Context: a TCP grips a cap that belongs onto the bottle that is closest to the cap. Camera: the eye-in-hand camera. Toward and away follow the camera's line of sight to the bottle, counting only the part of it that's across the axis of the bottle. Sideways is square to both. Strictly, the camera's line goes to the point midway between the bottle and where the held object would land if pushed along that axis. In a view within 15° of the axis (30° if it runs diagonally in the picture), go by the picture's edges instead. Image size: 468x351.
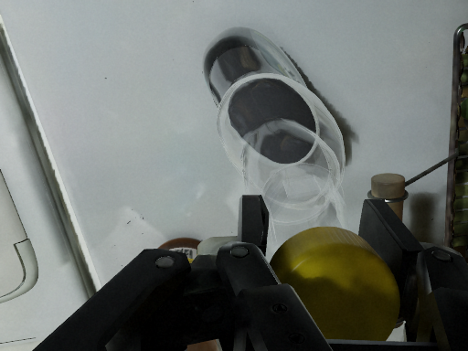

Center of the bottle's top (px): (309, 227)
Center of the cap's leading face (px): (323, 283)
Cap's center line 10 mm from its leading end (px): (331, 297)
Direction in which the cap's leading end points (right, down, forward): [-0.03, -0.18, 0.98]
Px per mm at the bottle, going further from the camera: 2.5
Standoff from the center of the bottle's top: 30.9 mm
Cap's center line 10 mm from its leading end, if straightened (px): (331, 304)
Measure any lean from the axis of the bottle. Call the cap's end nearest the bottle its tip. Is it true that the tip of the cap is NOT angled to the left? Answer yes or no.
no
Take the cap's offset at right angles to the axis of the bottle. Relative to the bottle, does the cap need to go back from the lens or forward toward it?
Forward toward the lens, 0.8 mm.
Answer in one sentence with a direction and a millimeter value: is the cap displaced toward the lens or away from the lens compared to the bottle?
It is displaced 0.8 mm away from the lens.
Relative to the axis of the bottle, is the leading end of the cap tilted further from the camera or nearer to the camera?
Further
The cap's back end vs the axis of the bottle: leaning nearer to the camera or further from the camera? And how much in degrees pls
13° nearer
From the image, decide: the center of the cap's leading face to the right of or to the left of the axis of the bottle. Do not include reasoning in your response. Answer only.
Left
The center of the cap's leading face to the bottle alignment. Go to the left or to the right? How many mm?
1.7 mm right
